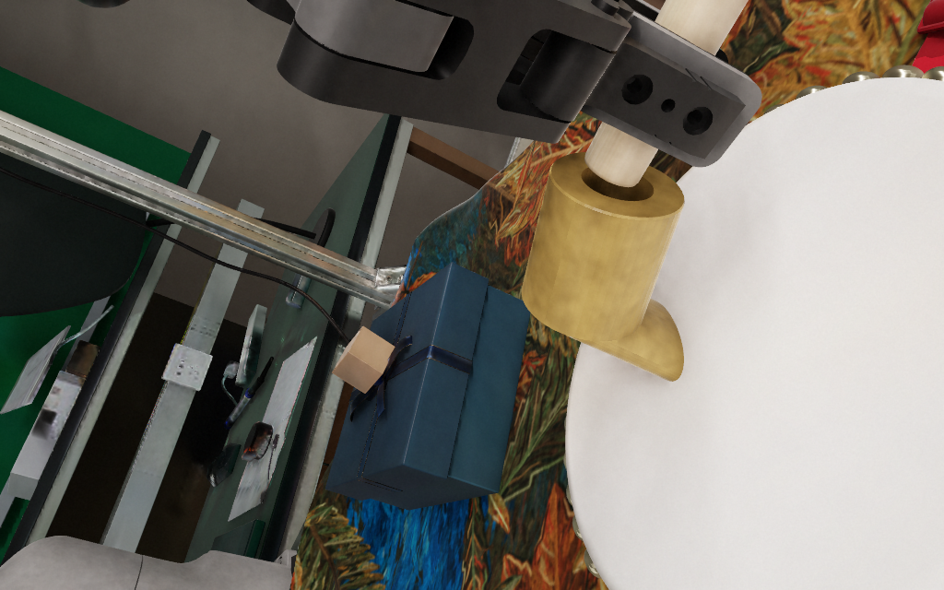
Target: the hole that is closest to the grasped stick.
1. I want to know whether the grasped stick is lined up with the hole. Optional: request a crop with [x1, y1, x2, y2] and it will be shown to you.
[480, 0, 770, 290]
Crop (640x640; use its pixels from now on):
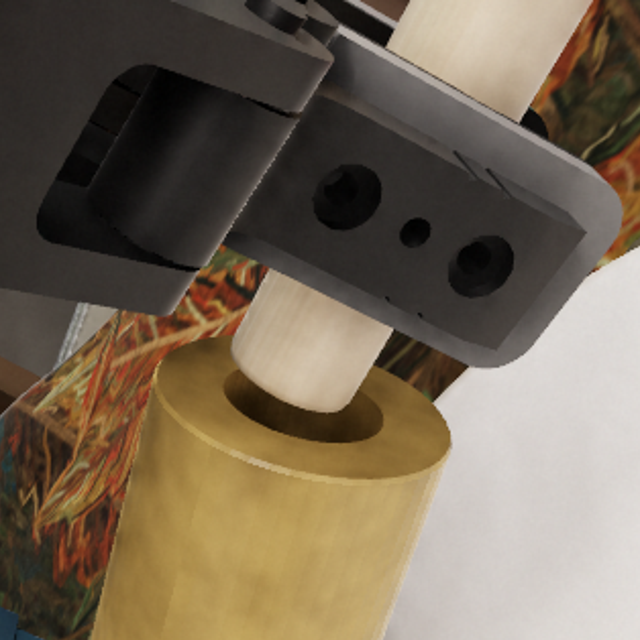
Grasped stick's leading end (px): x=285, y=380
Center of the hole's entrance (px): x=303, y=402
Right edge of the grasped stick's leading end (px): x=344, y=410
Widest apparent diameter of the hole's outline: 165 px
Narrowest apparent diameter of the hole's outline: 69 px
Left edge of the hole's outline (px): x=223, y=381
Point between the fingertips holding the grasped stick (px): x=469, y=212
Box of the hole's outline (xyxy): [223, 364, 383, 442]
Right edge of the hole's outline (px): x=383, y=423
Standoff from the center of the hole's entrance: 3.5 mm
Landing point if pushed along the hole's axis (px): x=277, y=407
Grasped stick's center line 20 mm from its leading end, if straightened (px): x=333, y=213

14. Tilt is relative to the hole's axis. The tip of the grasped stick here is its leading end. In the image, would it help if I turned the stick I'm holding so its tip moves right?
Yes

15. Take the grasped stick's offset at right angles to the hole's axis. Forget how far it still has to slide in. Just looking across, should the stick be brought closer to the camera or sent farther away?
farther away
